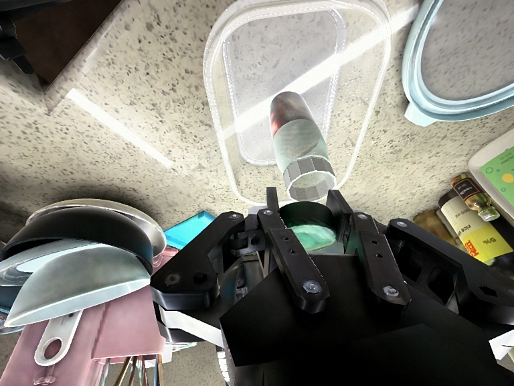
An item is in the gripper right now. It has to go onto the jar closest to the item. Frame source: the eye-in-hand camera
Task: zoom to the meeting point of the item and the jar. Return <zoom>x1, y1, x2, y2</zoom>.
<zoom>260, 140, 380, 260</zoom>
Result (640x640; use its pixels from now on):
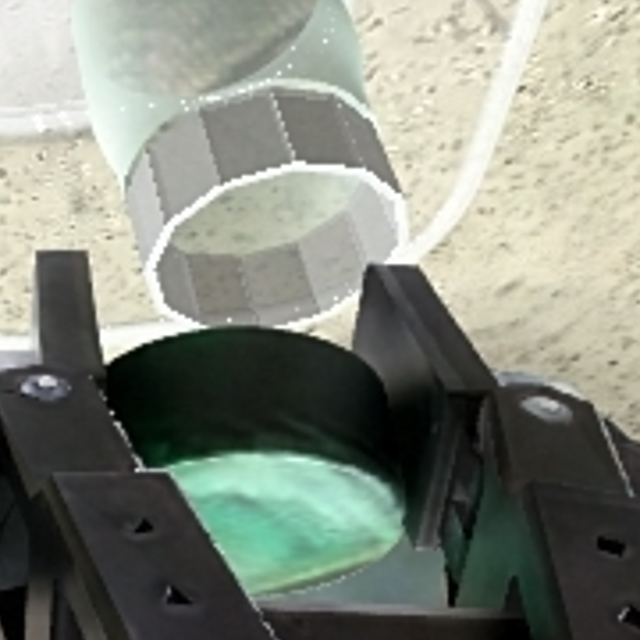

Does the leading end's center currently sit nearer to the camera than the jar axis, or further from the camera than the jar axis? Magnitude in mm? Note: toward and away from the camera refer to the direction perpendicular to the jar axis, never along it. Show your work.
Leading end at (227, 415), jar at (276, 256)
Gap along the axis ≈ 17.5 mm
Pushed straight on, it lands at (200, 311)
Its miss has a component of 32.1 px further from the camera
Scale that way ≈ 4.29 px/mm
Offset = 32.1 / 4.29 = 7.5 mm
Answer: further, 7.5 mm

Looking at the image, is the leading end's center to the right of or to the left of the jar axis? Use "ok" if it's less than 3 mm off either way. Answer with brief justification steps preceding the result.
Leading end at (227, 415), jar at (276, 256)
Gap along the axis ≈ 17.5 mm
Pushed straight on, it lands at (200, 311)
Its miss has a component of 88.0 px to the left
Scale that way ≈ 7.33 px/mm
Offset = 88.0 / 7.33 = 12.0 mm
Answer: left

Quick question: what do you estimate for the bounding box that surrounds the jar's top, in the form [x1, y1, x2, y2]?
[145, 162, 408, 335]

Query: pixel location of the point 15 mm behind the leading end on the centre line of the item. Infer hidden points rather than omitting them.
(237, 517)

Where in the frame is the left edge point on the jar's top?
(148, 292)
